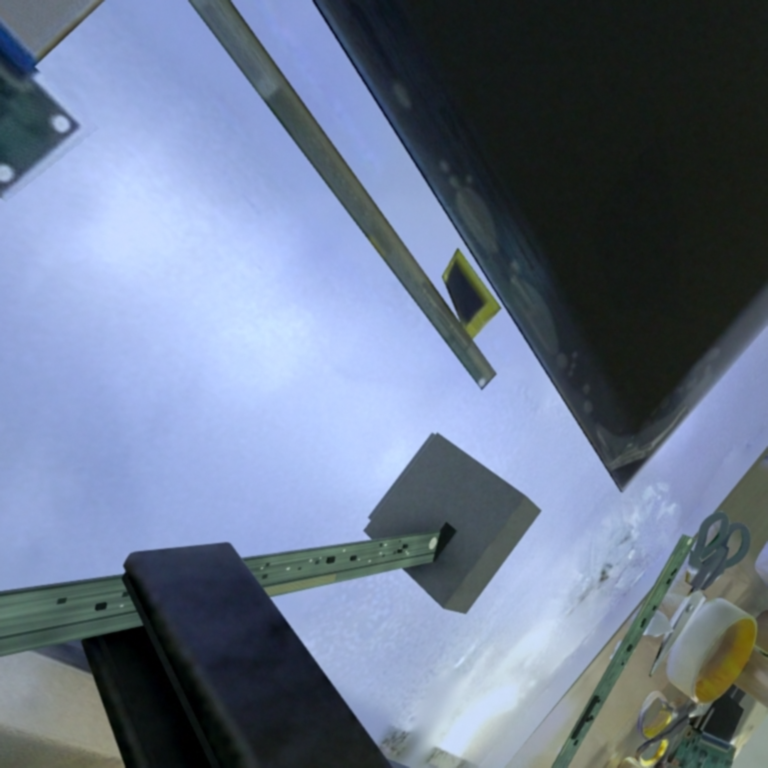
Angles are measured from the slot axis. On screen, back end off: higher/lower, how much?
Lower, 17°
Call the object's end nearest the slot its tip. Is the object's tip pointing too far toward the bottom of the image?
No
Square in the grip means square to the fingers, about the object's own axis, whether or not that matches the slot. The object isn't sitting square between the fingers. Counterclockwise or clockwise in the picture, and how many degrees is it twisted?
Counterclockwise, 23°
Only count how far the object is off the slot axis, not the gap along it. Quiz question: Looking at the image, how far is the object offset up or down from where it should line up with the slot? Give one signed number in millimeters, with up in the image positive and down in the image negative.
-1.4 mm
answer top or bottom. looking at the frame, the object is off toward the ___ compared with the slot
bottom
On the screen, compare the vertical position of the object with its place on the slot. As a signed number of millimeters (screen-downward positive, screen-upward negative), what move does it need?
-1.4 mm
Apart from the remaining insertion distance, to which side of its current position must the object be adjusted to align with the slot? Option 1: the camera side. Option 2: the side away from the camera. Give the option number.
2
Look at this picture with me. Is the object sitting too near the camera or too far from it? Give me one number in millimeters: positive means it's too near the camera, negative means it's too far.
+0.8 mm
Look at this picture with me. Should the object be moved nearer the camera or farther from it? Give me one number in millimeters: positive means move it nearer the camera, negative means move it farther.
-0.8 mm
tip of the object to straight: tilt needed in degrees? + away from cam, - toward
+2°
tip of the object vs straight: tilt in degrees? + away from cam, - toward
-2°
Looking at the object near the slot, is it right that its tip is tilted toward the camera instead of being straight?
Yes
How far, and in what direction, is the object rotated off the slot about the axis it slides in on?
16 degrees counterclockwise
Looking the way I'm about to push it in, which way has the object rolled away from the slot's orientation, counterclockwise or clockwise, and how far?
Counterclockwise, 16°.
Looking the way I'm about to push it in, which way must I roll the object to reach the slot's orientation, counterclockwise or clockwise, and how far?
Clockwise, 16°.
